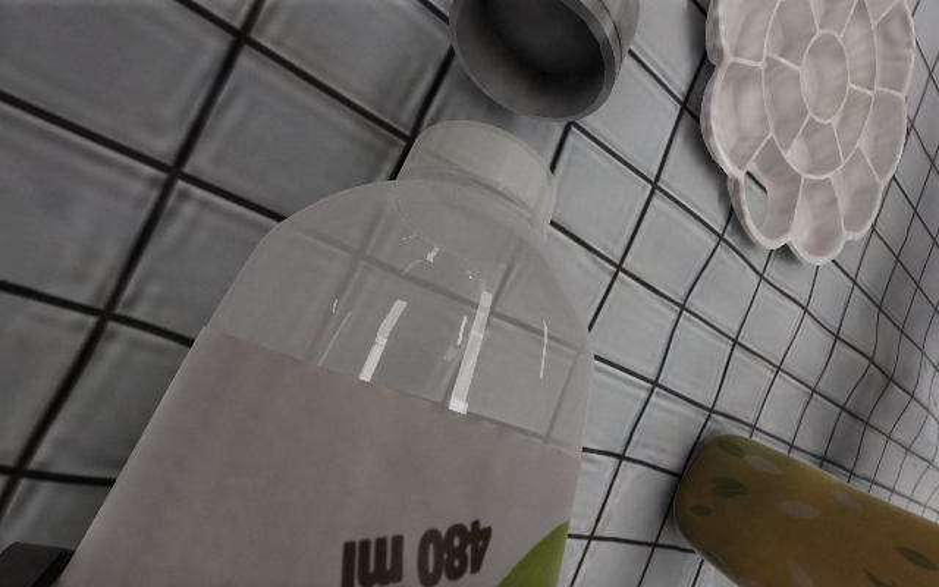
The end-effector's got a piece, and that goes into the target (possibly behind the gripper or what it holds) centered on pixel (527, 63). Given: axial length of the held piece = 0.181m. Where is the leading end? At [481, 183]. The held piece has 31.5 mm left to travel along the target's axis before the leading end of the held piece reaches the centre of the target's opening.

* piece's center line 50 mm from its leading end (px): [403, 383]
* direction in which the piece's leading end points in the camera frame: [0.32, -0.88, 0.34]
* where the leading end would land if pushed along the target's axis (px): [534, 71]
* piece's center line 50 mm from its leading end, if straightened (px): [393, 372]
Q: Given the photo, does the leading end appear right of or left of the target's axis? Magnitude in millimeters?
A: right, 2.4 mm
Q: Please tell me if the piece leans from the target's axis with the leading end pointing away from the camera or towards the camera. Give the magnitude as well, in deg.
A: away, 17°
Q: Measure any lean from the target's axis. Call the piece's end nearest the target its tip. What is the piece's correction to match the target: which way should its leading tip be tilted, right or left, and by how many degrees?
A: Right, 3 degrees
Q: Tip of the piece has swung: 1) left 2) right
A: 1
